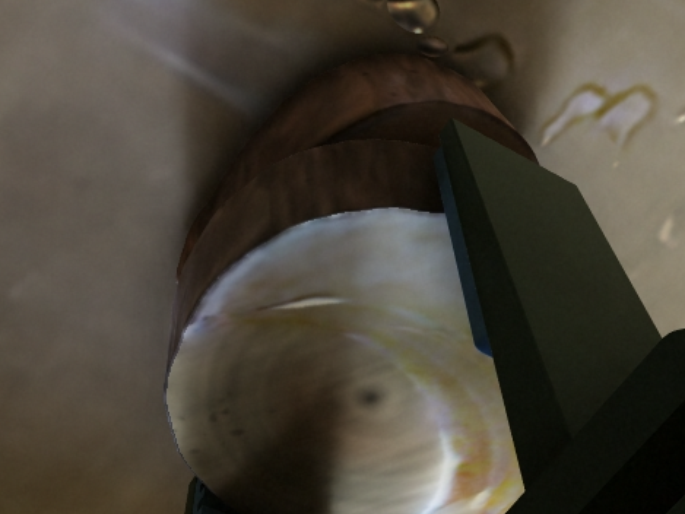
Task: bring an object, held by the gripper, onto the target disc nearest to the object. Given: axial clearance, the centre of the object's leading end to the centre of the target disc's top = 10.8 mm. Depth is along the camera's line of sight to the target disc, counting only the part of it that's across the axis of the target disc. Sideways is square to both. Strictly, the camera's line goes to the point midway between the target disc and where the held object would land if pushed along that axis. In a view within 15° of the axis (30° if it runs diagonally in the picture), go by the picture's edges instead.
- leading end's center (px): [381, 320]
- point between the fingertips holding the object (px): [370, 349]
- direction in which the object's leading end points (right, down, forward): [-0.04, -0.50, 0.86]
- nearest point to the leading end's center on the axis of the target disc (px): [396, 305]
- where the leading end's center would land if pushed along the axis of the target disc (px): [362, 283]
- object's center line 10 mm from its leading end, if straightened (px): [401, 357]
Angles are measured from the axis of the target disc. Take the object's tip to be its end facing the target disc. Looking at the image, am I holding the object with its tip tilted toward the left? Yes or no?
No
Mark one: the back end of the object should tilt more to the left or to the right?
right
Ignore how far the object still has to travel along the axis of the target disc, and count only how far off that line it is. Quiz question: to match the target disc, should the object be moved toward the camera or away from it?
Toward it
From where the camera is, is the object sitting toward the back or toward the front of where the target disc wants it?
back
